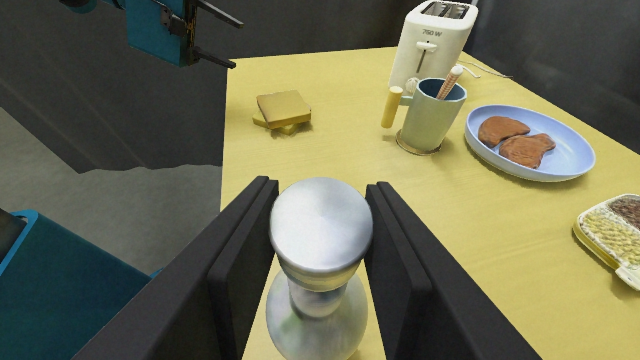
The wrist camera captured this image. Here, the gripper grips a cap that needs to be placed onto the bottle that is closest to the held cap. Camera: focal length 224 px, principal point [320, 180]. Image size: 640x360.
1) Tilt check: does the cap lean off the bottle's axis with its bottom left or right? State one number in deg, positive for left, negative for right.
0

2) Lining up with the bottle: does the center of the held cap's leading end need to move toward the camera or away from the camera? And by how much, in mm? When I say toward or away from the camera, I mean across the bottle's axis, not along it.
0.1 mm away

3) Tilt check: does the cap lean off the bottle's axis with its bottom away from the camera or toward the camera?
Away

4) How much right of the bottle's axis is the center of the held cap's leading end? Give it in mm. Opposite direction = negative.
+0.4

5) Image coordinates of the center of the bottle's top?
[317, 271]

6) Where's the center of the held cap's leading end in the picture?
[319, 246]

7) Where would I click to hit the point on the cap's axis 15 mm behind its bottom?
[320, 228]

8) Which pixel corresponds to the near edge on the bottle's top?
[316, 307]

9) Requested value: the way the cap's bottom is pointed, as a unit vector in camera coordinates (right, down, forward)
[-0.02, 0.60, 0.80]

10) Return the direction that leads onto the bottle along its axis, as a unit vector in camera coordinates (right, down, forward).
[-0.02, 0.65, 0.76]

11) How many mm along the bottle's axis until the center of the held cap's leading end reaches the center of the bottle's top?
26.0 mm

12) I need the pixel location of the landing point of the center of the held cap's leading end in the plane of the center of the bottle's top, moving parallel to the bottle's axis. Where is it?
[318, 272]

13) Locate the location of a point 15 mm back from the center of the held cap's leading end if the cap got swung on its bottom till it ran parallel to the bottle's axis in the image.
[320, 225]
